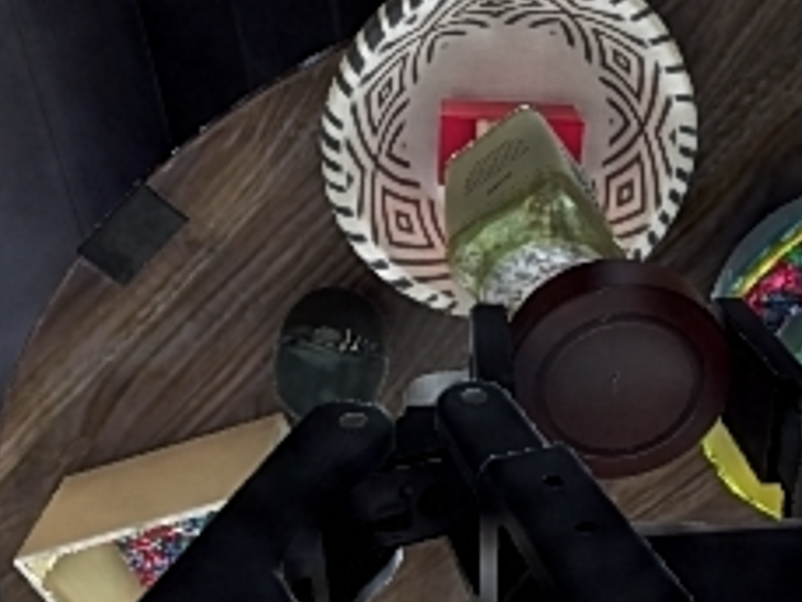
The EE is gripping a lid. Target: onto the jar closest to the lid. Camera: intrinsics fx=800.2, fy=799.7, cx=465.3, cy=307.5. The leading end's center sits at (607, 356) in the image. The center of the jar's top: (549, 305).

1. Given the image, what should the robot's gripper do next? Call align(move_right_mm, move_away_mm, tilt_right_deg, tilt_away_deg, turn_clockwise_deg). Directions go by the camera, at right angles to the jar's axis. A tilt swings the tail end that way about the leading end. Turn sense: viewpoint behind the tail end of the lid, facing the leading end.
align(-9.4, 10.4, 0, 0, 0)
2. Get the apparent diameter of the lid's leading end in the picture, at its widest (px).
218 px
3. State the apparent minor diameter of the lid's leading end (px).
182 px
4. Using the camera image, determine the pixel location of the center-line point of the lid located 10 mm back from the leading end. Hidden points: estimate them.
(616, 383)
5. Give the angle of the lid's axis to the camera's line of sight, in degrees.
34°
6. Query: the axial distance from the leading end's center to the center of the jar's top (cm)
4.61 cm
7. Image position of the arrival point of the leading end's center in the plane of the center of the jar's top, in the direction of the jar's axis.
(574, 261)
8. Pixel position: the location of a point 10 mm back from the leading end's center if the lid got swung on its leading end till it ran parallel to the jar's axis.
(616, 383)
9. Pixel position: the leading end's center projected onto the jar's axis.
(575, 407)
